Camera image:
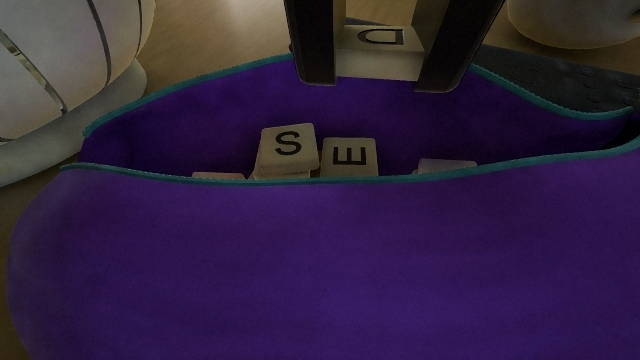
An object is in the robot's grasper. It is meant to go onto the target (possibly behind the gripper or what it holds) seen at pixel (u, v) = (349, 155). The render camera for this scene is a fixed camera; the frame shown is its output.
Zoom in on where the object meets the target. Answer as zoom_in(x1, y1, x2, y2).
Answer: zoom_in(240, 0, 520, 280)
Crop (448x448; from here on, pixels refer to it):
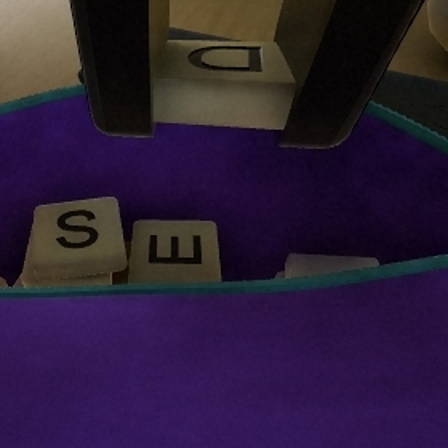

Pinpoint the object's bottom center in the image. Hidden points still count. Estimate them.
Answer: (217, 98)

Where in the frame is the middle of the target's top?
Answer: (174, 249)

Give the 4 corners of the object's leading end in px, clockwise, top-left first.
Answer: (159, 74), (287, 79), (299, 133), (133, 122)

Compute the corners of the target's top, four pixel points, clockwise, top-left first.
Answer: (133, 217), (216, 218), (223, 286), (127, 284)

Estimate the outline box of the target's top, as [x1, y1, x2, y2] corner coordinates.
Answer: [127, 217, 223, 286]

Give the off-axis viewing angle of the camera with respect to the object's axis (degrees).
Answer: 72 deg

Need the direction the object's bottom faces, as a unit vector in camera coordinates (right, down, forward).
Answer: [0.03, 0.70, 0.71]

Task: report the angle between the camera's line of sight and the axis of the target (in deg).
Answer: 42 deg

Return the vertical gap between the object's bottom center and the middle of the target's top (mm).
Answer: 34.0 mm

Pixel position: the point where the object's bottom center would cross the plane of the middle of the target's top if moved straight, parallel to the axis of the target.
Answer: (194, 263)

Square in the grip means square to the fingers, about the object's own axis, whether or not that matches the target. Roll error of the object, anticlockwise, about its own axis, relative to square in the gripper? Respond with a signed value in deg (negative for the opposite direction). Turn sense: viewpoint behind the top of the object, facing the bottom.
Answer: -4

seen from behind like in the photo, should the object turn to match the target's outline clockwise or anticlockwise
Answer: anticlockwise

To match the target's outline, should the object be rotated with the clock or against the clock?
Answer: against

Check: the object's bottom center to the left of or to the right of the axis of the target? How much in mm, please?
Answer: right, 4.4 mm

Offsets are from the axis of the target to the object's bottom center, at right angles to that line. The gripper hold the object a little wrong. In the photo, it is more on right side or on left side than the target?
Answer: Right side

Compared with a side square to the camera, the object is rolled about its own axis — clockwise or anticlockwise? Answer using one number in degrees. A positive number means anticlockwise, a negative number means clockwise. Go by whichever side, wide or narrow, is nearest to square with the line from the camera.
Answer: -1

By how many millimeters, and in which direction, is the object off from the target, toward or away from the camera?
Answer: 3.3 mm toward the camera

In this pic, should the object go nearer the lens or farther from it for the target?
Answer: Farther

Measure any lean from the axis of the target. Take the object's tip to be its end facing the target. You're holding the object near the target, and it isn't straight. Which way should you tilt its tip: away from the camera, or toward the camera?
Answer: away

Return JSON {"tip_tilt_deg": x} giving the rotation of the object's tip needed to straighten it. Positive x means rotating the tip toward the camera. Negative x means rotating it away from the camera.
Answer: {"tip_tilt_deg": -9}

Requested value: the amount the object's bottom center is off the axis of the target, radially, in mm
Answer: 5.5 mm
